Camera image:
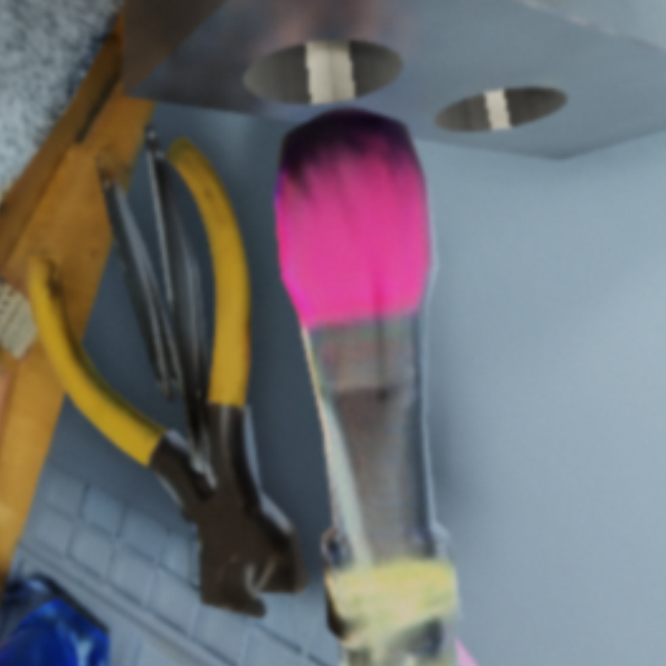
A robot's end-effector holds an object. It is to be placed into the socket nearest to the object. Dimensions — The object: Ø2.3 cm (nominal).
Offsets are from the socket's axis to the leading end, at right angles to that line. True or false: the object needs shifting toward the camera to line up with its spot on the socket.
True
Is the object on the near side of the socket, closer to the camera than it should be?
No
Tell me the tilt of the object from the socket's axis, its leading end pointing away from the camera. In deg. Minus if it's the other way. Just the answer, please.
+2
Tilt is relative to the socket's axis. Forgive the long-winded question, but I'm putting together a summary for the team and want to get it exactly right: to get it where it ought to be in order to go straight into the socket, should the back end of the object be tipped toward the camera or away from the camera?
Away
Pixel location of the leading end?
(342, 116)
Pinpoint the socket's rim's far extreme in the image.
(327, 103)
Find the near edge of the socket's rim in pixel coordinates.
(318, 40)
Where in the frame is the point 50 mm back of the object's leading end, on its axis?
(379, 479)
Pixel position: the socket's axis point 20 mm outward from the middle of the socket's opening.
(336, 207)
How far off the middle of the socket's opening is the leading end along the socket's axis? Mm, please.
4.4 mm
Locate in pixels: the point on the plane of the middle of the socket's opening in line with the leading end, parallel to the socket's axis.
(339, 90)
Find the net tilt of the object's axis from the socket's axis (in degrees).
2 degrees
